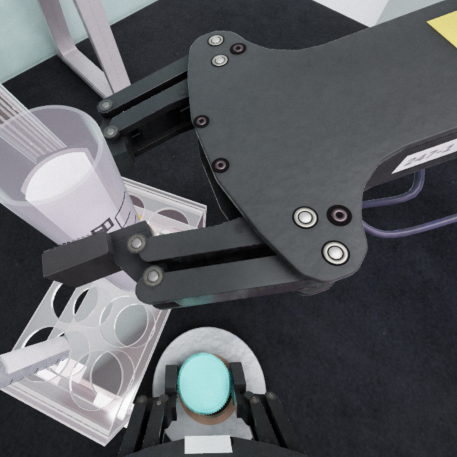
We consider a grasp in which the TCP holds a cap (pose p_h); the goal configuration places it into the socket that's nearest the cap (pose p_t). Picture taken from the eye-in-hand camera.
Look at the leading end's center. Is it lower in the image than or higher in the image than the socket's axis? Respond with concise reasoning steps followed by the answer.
Leading end at (203, 381), socket at (208, 387)
Gap along the axis ≈ 8.9 mm
Pushed straight in, it lands at (203, 380)
Its miss has a component of 7.5 px toward the top of the picture
Scale that way ≈ 1.68 px/mm
Offset = 7.5 / 1.68 = 4.5 mm
=> Higher
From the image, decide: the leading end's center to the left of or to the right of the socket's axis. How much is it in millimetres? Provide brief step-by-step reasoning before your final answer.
Leading end at (203, 381), socket at (208, 387)
Gap along the axis ≈ 8.9 mm
Pushed straight in, it lands at (203, 380)
Its miss has a component of 5.4 px to the left
Scale that way ≈ 1.46 px/mm
Offset = 5.4 / 1.46 = 3.7 mm
=> 3.7 mm left
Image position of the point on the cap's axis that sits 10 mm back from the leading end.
(204, 382)
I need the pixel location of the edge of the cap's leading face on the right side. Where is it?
(229, 381)
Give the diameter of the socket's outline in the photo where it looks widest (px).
59
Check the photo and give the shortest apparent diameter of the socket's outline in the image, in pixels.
51
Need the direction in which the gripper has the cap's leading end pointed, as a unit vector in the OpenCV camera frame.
[0.01, 0.45, 0.89]
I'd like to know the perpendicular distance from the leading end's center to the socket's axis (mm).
5.8
